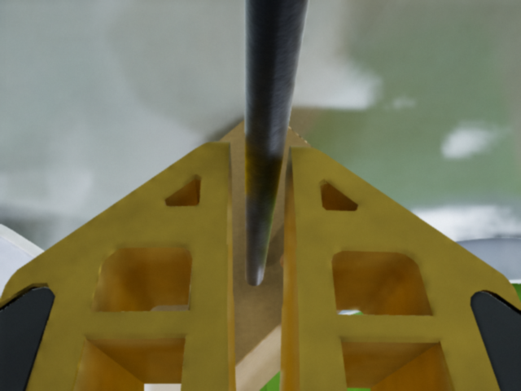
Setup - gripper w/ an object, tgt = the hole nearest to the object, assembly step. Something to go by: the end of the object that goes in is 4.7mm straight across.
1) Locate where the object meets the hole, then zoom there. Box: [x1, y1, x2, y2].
[190, 190, 330, 330]
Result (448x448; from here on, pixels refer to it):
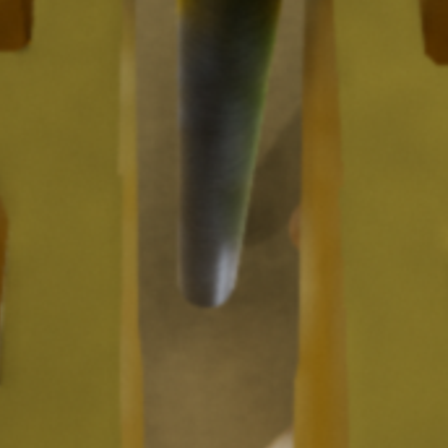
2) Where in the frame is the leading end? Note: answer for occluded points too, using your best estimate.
(205, 283)
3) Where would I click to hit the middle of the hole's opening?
(323, 226)
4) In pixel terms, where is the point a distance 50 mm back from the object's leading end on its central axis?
(226, 17)
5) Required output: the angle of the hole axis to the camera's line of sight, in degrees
20 deg
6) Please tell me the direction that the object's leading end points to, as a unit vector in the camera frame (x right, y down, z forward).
[-0.03, 0.41, 0.91]
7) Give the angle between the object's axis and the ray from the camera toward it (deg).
16 deg
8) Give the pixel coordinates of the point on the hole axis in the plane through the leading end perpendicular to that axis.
(321, 216)
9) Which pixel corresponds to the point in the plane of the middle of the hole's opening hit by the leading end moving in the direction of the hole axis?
(209, 292)
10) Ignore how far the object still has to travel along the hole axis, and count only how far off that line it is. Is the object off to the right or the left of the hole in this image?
The left
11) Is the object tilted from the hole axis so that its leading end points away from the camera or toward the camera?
away
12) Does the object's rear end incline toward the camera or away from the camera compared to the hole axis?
toward
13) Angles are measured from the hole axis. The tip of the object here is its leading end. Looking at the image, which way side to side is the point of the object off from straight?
Left
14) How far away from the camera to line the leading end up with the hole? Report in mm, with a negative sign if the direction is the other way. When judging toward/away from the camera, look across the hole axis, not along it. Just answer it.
2.4
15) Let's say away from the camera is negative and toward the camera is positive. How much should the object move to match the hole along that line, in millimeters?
-2.4 mm
